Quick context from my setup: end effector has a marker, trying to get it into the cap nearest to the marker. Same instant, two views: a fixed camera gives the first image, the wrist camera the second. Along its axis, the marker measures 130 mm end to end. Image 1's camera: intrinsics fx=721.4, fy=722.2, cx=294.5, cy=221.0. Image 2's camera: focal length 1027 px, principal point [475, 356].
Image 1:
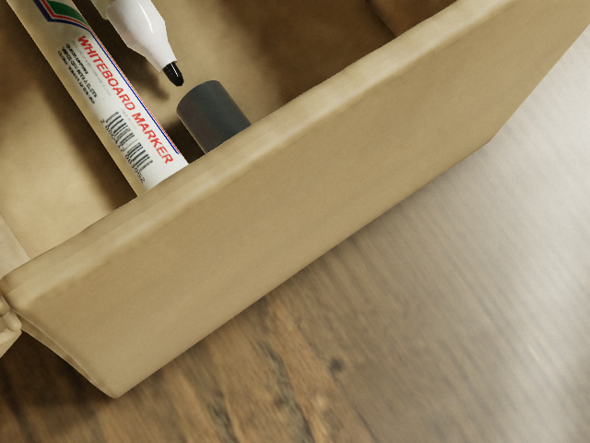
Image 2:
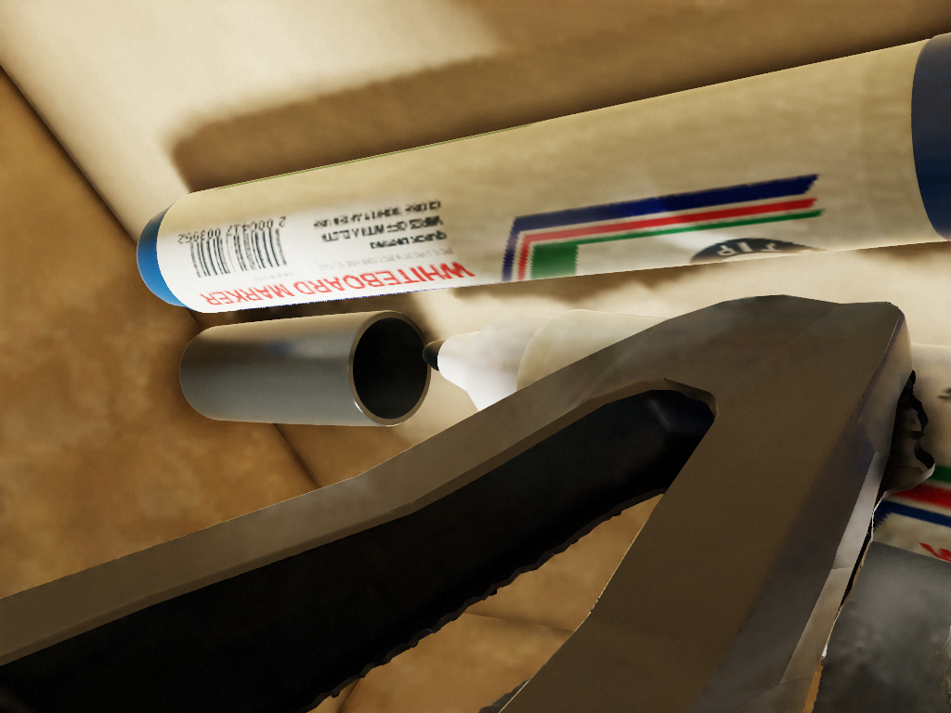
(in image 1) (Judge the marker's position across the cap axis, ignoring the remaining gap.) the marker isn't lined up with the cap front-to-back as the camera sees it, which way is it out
back, away from the camera
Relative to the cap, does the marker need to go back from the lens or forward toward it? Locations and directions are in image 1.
Forward toward the lens, 0.9 mm.
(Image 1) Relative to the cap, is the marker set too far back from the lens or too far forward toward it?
Too far back from the lens, 0.9 mm.
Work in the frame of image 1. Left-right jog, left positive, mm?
-1.6 mm
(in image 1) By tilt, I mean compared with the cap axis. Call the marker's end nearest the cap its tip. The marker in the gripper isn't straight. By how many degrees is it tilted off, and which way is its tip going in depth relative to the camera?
15°, tip away from the camera
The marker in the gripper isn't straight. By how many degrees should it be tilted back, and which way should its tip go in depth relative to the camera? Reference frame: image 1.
15°, tip toward the camera
